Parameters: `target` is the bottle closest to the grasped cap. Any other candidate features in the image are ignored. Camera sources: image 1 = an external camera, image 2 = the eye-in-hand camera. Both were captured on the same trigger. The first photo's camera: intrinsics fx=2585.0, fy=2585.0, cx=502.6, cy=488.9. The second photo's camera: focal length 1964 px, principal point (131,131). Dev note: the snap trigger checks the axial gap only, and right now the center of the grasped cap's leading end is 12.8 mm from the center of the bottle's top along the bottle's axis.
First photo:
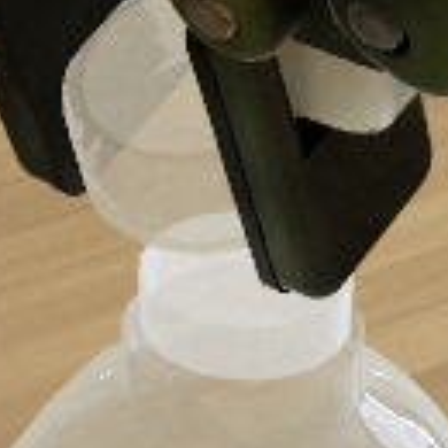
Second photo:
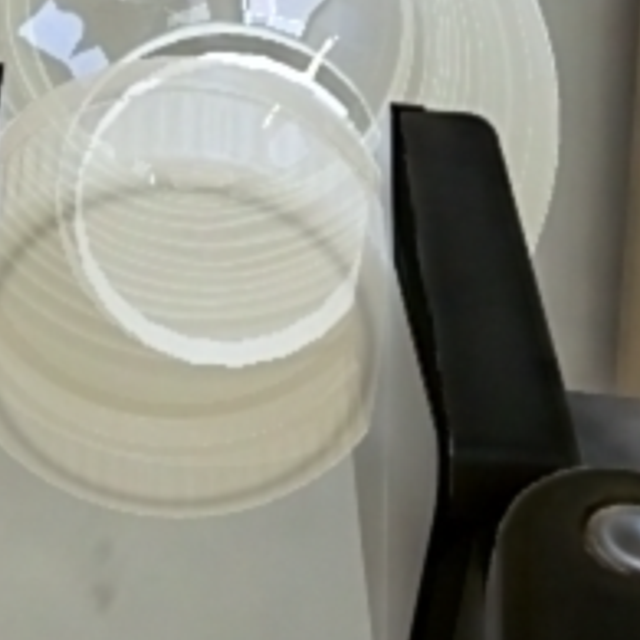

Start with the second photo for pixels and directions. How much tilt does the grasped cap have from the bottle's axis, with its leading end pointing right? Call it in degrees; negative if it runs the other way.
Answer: +1
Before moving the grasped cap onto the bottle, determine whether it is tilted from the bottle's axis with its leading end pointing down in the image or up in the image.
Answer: up
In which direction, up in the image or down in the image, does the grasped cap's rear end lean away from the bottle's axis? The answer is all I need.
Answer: down
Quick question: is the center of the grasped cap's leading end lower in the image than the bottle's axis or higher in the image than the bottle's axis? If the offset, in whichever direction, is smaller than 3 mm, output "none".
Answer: none
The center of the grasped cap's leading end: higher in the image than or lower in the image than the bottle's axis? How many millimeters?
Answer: higher, 0.5 mm
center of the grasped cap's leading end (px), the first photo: (220,145)
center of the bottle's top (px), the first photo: (246,266)
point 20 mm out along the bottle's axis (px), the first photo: (249,94)
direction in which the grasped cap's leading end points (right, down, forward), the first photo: [0.12, 0.55, 0.83]
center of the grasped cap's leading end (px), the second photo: (178,247)
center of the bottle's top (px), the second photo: (228,217)
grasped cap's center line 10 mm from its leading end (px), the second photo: (176,339)
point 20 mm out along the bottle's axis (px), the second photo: (238,279)
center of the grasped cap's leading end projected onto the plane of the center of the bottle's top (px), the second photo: (177,209)
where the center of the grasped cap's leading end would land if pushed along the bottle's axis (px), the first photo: (219,254)
